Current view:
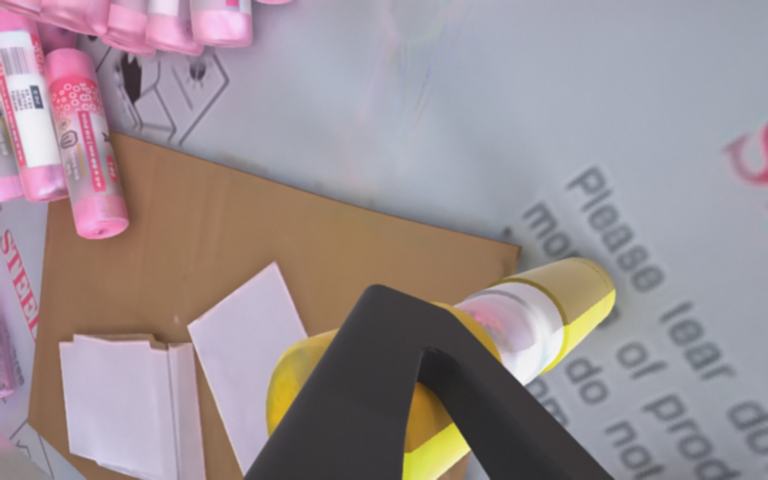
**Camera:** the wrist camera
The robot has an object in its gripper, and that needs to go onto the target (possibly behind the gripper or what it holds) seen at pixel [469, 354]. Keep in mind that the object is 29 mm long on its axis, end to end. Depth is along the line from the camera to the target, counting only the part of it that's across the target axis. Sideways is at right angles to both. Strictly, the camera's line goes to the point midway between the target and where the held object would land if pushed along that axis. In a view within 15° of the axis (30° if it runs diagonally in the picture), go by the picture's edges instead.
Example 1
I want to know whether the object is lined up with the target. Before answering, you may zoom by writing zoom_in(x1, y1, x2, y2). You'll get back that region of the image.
zoom_in(330, 240, 570, 480)
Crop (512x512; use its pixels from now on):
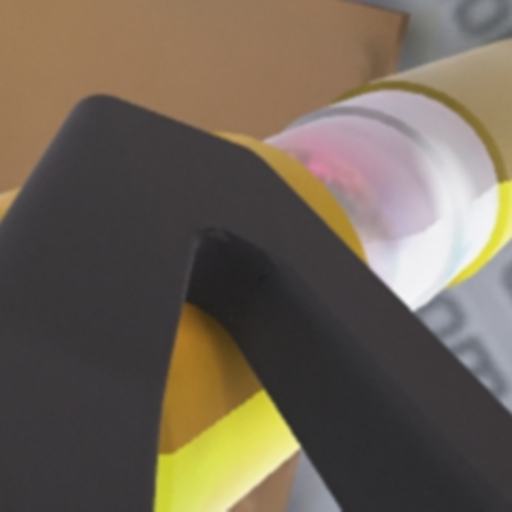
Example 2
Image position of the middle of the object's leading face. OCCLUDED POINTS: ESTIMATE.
(230, 286)
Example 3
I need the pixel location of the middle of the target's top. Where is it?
(297, 245)
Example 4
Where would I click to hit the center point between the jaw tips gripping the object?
(94, 271)
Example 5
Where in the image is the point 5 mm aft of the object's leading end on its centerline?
(197, 303)
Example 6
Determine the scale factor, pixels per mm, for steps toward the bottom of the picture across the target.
11.1
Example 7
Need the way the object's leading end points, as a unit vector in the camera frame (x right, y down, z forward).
[0.59, -0.07, 0.80]
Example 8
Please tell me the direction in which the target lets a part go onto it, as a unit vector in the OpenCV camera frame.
[0.54, -0.05, 0.84]
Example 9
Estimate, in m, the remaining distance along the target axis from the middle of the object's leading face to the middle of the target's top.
0.0140 m
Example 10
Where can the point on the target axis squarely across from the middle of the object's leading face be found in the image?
(229, 284)
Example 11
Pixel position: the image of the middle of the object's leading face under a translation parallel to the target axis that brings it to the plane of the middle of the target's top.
(298, 247)
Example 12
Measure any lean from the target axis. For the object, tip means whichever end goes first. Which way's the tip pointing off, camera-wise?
Toward the camera.
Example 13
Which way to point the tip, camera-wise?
Away from the camera.
